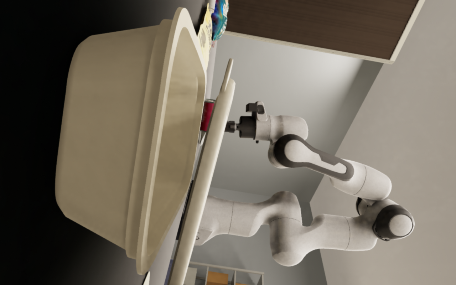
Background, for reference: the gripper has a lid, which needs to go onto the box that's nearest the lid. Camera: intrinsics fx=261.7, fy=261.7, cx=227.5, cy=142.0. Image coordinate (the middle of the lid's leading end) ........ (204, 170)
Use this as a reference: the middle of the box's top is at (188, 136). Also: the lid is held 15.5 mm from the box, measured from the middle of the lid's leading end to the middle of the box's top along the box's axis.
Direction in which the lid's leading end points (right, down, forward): [-0.97, -0.25, -0.02]
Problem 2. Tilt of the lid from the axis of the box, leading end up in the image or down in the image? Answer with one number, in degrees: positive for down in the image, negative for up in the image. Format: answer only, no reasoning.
-5
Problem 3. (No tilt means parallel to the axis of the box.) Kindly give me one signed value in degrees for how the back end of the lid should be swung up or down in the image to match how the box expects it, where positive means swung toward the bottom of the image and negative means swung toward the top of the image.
-5°
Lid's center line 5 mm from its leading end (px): (211, 171)
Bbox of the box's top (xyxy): [142, 8, 206, 274]
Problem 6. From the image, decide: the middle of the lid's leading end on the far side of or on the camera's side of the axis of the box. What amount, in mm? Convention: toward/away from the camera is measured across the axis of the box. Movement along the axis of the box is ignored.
Hard to tell from this view: somewhere between 1.0 mm to the far side and 23.0 mm to the far side. I'd look again from closer, or from another side.
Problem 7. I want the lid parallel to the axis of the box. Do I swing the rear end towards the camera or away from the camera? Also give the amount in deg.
0 degrees
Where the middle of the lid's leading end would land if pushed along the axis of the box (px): (184, 166)
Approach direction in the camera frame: [-0.99, -0.16, -0.03]
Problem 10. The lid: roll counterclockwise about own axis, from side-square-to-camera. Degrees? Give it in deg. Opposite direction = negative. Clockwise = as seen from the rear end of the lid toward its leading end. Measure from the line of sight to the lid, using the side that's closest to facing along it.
13
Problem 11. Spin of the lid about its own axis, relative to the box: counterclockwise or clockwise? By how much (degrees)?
Counterclockwise, 2 degrees
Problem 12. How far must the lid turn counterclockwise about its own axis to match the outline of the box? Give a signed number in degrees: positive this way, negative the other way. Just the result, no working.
-2
